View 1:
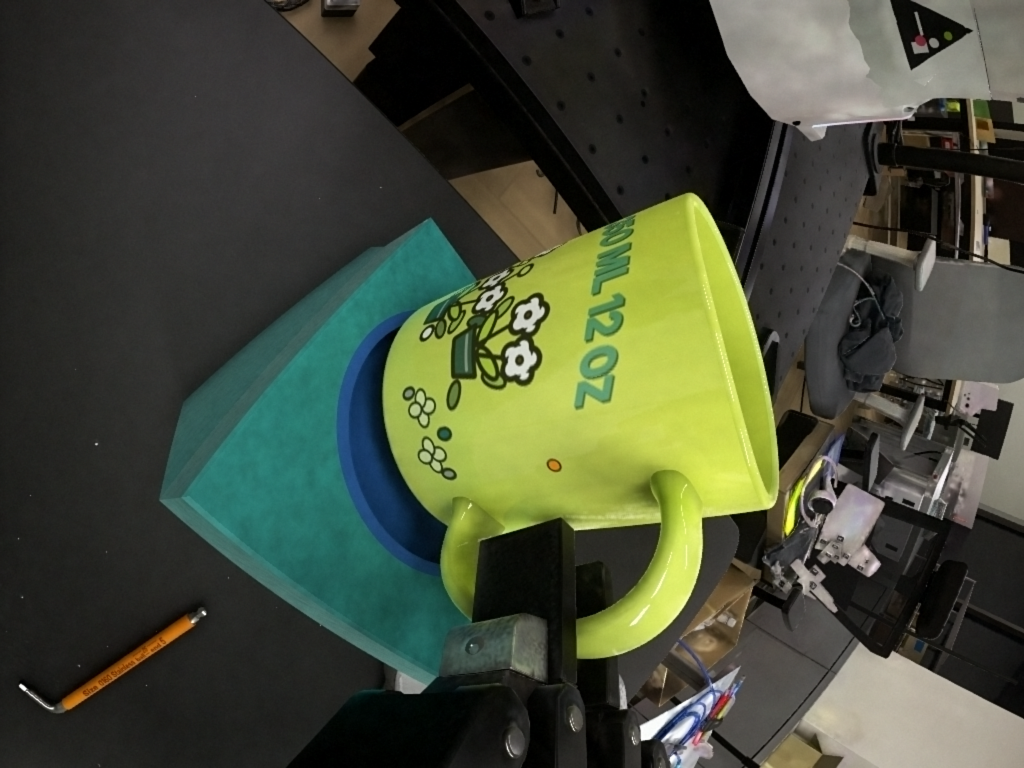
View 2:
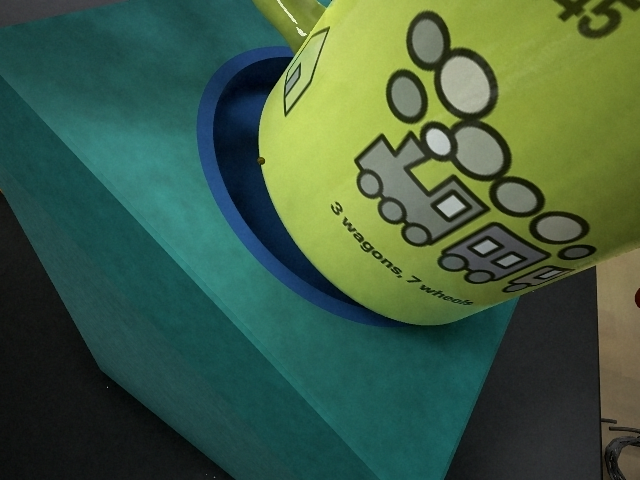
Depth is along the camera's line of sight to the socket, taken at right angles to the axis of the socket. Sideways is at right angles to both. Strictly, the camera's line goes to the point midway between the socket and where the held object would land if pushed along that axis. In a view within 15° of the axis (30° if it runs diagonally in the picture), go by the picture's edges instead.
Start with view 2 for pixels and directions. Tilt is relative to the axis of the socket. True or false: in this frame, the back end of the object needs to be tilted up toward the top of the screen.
True

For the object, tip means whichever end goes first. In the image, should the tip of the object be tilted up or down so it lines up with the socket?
down

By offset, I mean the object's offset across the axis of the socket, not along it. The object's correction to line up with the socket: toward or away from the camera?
Toward

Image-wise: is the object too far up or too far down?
Too far down

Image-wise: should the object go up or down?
Up
